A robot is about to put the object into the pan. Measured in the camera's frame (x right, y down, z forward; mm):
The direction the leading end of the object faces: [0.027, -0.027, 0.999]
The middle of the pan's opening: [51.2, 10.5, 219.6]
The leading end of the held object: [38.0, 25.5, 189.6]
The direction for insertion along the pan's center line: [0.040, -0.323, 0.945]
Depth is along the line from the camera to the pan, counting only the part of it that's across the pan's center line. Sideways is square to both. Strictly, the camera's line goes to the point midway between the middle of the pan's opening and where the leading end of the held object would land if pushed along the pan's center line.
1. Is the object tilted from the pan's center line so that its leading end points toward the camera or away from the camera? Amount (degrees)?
Away, 16°

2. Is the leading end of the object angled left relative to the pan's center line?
Yes

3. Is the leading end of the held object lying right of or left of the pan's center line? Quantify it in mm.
Left, 12.6 mm
